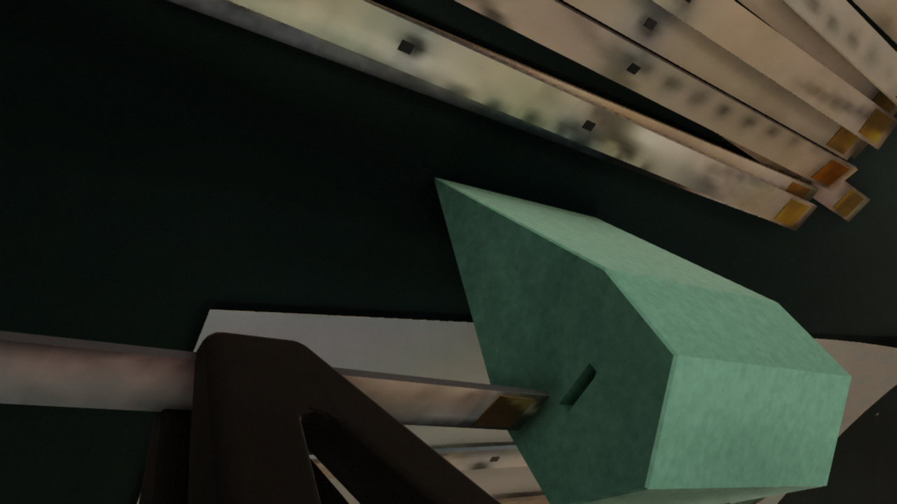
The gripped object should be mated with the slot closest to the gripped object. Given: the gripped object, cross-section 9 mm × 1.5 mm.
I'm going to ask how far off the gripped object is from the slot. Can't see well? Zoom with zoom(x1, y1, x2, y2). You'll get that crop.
zoom(390, 274, 620, 504)
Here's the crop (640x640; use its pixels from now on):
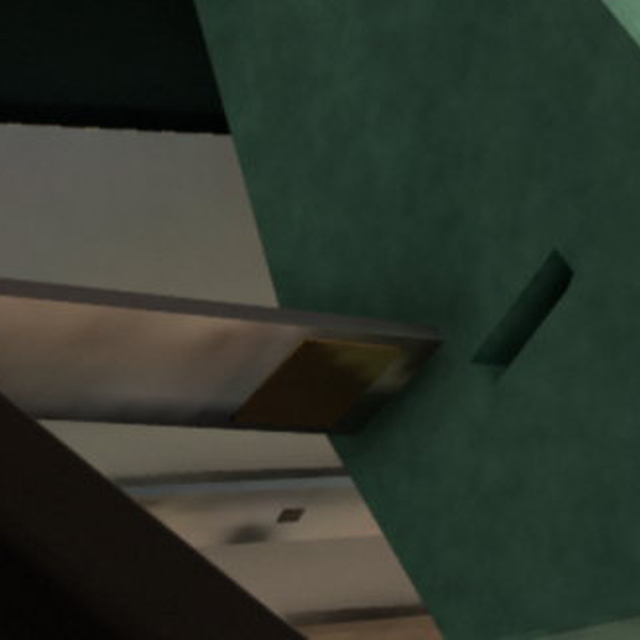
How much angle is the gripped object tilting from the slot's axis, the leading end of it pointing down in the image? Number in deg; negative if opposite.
1
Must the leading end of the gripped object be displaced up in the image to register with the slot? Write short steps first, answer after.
Leading end at (394, 381), slot at (521, 321)
Gap along the axis ≈ 1.8 mm
Pushed straight in, it lands at (415, 382)
Its miss has a component of 67.8 px down in the image
Scale that way ≈ 16.35 px/mm
Offset = 67.8 / 16.35 = 4.1 mm
=> Yes
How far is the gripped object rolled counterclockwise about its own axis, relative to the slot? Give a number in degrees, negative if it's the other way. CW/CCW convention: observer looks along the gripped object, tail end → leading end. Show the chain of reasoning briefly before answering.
Across its leading end, its midline runs from (389, 373) to (400, 389)
Matched to the slot, that would run from (389, 373) to (400, 388)
So it's rolled about 2° clockwise
=> -2
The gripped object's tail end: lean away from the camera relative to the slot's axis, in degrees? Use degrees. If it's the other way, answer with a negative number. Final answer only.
-10
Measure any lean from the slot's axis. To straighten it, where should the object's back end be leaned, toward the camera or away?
It should be leaned away from the camera.
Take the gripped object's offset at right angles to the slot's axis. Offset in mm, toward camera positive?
-9.0 mm
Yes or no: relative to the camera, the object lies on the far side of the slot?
Yes
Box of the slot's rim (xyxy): [468, 247, 576, 393]
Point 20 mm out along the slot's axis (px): (267, 301)
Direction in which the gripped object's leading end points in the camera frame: [0.68, 0.18, 0.72]
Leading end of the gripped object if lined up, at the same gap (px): (500, 319)
